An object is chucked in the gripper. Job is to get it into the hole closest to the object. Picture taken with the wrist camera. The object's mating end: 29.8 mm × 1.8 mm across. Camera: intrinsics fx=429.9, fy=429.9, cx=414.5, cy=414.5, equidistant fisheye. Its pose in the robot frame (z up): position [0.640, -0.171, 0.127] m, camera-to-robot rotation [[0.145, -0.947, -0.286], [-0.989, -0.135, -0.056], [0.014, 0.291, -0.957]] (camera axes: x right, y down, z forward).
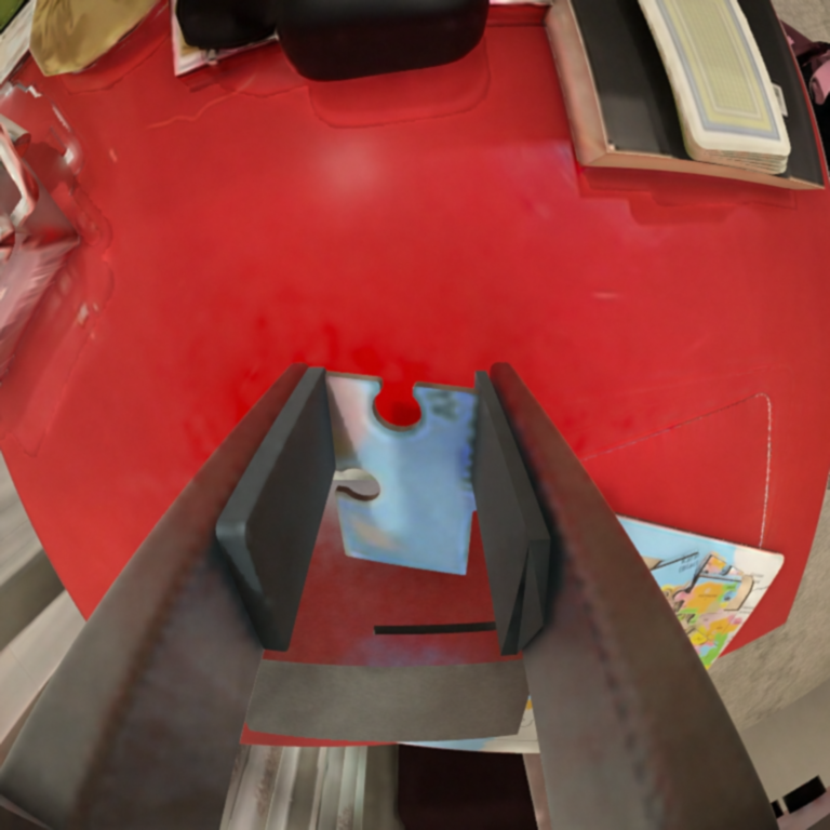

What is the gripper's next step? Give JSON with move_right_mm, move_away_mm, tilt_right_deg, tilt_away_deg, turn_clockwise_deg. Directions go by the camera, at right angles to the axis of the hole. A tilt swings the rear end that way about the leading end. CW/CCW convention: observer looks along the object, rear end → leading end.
{"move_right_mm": 7.8, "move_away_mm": -5.2, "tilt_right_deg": -1, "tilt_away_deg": 17, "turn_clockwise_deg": -14}
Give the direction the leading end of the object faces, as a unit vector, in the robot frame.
[-0.95, -0.13, -0.29]
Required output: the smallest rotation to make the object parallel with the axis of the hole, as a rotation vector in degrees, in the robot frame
[-3, 17, 1]
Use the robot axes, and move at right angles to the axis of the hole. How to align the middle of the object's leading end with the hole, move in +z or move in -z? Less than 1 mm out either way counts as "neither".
+z
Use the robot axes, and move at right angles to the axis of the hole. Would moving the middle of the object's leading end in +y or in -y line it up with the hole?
-y
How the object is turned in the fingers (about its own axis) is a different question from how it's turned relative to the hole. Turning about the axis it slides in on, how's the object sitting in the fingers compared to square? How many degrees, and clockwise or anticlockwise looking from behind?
13 degrees clockwise
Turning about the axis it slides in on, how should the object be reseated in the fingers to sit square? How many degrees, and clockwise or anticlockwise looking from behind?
13 degrees anticlockwise
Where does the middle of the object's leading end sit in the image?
[403, 564]
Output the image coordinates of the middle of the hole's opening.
[435, 629]
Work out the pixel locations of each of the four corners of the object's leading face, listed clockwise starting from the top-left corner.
[347, 550], [463, 572], [462, 578], [345, 555]
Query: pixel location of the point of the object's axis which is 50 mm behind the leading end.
[402, 382]
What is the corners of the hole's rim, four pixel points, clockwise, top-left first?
[373, 625], [495, 621], [497, 630], [373, 634]
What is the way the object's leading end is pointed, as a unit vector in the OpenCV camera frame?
[-0.01, 0.83, 0.55]
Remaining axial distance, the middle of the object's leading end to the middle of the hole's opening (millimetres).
17.4 mm
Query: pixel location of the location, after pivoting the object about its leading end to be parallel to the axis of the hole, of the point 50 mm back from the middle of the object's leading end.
[398, 356]
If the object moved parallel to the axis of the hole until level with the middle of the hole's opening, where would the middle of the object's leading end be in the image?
[405, 615]
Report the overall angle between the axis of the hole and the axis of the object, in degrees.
17°
